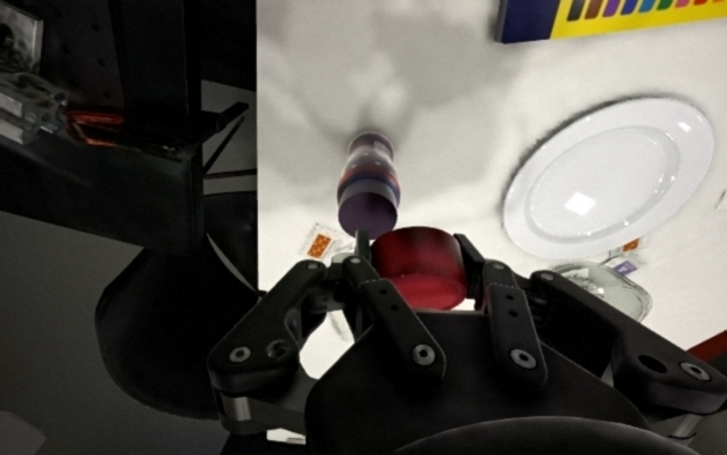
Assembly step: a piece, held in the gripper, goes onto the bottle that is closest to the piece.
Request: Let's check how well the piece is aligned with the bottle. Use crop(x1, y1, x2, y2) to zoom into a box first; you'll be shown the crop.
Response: crop(300, 130, 520, 350)
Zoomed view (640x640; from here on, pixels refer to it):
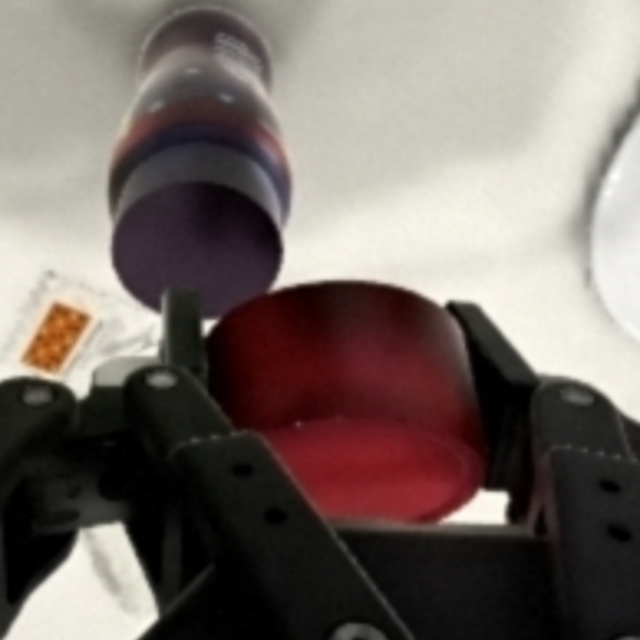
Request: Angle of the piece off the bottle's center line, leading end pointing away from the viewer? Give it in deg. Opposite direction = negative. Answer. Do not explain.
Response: -11.8
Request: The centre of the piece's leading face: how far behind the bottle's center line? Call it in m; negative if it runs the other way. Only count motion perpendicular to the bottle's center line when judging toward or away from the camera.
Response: -0.0012
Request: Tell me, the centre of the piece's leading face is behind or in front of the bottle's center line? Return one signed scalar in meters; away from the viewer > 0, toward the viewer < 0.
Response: -0.0012
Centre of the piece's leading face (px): (327, 361)
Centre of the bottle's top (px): (196, 256)
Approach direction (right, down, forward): [0.03, -0.62, 0.79]
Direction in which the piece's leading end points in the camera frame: [0.05, -0.77, 0.64]
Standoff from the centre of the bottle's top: 0.0397 m
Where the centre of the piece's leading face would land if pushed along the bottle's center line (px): (308, 245)
